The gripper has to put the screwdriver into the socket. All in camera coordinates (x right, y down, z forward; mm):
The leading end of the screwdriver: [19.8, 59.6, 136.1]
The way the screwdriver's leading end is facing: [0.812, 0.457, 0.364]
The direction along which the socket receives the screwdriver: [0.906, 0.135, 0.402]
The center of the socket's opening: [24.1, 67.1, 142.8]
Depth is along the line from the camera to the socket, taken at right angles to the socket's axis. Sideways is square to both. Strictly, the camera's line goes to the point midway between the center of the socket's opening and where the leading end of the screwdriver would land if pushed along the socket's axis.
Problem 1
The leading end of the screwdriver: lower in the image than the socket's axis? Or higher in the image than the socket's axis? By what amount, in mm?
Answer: Higher, 4.3 mm
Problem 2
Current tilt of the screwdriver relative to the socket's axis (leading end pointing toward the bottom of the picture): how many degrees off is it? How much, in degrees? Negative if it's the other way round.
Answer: +18
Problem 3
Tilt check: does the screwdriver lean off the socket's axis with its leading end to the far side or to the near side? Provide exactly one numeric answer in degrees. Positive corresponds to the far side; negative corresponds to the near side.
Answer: +8
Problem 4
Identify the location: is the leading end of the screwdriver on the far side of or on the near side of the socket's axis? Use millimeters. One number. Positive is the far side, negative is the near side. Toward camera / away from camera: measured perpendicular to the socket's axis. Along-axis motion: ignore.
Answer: -6.6
